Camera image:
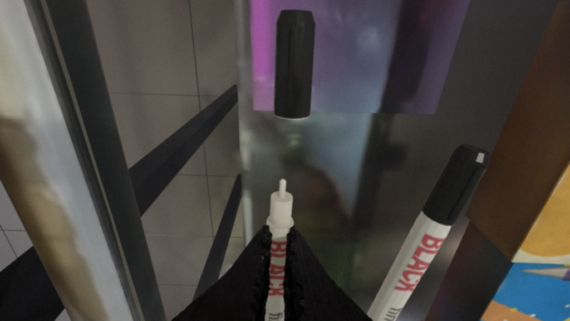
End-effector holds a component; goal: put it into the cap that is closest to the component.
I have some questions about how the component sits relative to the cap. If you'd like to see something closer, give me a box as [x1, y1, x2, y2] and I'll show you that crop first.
[200, 80, 400, 280]
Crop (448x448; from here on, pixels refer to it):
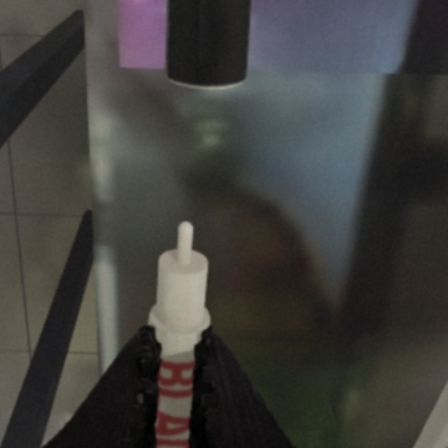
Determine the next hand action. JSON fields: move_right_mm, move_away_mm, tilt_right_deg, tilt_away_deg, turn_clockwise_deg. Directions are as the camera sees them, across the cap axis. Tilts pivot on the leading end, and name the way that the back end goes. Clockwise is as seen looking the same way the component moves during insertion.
{"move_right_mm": 2.0, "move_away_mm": -1.8, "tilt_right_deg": 2, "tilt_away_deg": 2, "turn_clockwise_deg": 0}
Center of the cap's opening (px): [205, 78]
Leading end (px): [186, 222]
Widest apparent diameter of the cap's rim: 69 px
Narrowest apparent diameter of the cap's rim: 18 px
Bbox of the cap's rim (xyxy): [171, 69, 240, 87]
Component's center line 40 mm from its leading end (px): [172, 428]
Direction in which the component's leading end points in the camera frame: [0.06, -0.92, -0.39]
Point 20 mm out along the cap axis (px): [200, 217]
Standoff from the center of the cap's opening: 21.9 mm
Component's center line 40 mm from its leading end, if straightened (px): [179, 422]
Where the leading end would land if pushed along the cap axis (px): [190, 74]
